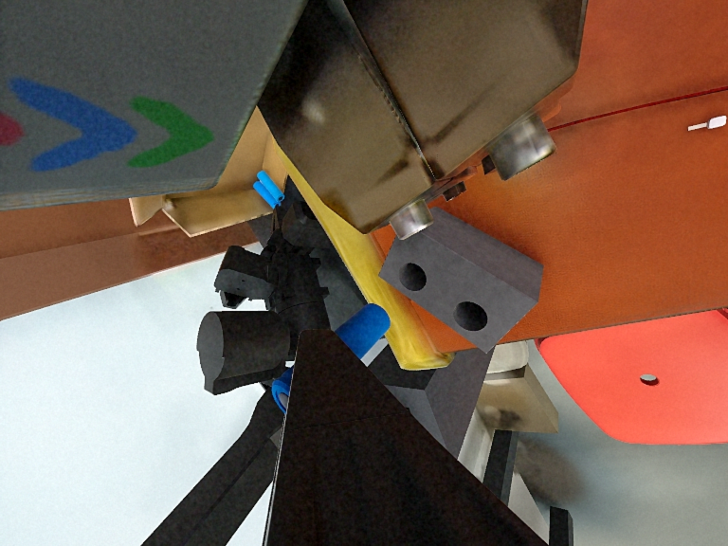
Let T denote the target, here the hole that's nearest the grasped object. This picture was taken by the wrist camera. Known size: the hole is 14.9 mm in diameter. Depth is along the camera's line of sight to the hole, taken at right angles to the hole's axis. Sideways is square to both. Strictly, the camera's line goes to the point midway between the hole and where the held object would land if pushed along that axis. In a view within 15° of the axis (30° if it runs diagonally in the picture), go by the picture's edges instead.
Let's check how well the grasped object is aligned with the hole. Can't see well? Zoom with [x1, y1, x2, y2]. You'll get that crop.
[330, 240, 460, 370]
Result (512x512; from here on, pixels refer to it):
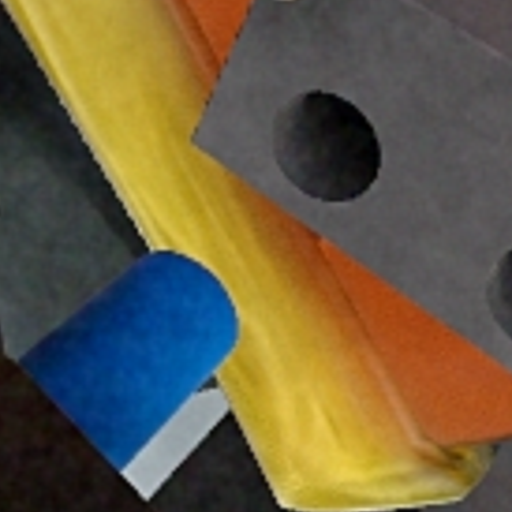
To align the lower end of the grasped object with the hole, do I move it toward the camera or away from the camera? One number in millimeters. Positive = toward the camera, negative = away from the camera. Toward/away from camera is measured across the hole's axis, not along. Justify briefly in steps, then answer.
Leading end at (185, 304), hole at (323, 147)
Gap along the axis ≈ 28.6 mm
Pushed straight in, it lands at (302, 200)
Its miss has a component of 50.9 px away from the camera
Scale that way ≈ 6.39 px/mm
Offset = 50.9 / 6.39 = 8.0 mm
Answer: 8.0
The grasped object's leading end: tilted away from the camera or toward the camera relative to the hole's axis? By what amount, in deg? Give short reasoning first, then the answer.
Leading end at (185, 304)
20 mm back along its center line: (75, 408)
If it were straight, that would be at (73, 405)
The difference has a component of 0.1 px away from the camera
At about 6.37 px/mm, that's 0.1 / 6.37 = 0.0 mm
Its tail end leans asin(0.0 / 20) = 0° that way
Answer: 0°
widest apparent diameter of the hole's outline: 120 px
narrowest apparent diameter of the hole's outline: 99 px
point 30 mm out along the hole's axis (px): (198, 252)
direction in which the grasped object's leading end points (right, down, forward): [0.56, -0.37, 0.74]
